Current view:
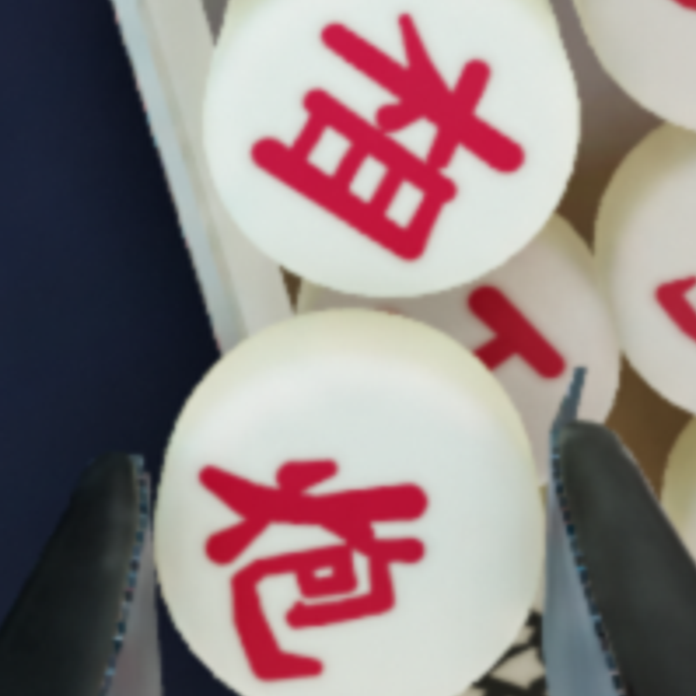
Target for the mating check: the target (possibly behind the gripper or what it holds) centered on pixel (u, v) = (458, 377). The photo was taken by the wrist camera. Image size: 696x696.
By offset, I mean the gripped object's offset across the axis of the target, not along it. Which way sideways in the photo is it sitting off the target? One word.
left

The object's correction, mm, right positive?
8.7 mm

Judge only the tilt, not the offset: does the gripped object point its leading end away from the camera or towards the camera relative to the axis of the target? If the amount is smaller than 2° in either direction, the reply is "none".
away

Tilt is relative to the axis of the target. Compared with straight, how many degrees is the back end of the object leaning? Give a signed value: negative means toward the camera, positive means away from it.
-8°

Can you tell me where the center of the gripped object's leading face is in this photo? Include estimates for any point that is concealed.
[349, 473]

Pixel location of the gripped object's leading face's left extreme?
[168, 483]

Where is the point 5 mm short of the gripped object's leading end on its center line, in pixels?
[349, 516]

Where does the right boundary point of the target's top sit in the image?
[621, 369]

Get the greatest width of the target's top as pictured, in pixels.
325 px

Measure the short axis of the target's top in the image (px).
281 px

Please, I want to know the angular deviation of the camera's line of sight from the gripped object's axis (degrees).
32°

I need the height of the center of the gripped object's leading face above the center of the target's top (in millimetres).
10.3 mm

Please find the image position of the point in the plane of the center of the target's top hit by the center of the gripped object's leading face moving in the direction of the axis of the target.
[349, 380]

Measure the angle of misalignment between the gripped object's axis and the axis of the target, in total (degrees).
8°
